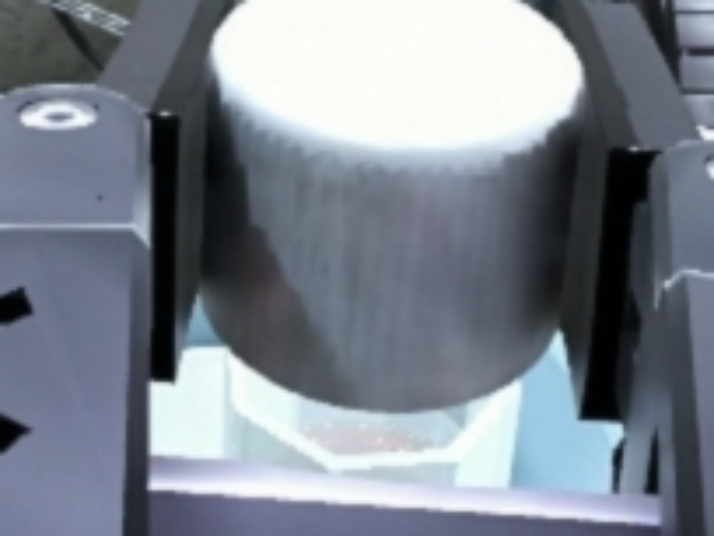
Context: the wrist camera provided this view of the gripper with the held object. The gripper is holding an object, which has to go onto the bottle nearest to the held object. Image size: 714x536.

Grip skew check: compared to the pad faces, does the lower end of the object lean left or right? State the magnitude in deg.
0.3 degrees right
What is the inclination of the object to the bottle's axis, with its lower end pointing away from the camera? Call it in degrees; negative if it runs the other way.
0.4
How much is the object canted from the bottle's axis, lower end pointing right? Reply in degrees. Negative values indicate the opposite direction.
-0.4
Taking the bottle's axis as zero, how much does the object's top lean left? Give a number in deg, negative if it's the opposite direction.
-0.4
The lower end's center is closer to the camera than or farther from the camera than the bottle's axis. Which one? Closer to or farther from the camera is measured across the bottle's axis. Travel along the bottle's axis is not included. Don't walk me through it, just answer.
Farther
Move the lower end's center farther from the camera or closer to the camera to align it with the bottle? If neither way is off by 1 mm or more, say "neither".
Closer
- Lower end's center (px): (379, 283)
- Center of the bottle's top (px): (370, 355)
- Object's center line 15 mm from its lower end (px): (391, 140)
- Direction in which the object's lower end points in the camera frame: [-0.06, 0.91, 0.42]
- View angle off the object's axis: 50.6 degrees
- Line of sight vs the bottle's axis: 48.1 degrees
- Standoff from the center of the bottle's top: 6.0 mm
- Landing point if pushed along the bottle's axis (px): (375, 335)
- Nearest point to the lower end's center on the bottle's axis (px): (374, 302)
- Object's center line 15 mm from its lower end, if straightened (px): (390, 139)
